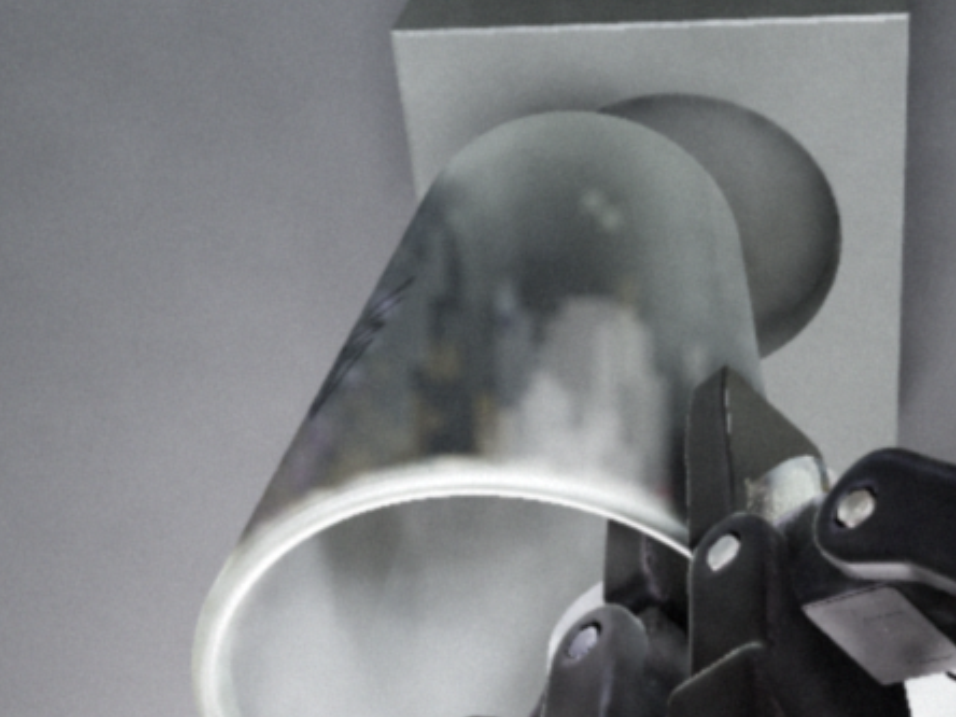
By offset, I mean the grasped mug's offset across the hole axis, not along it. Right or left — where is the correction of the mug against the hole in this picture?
Right
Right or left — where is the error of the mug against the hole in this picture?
Left
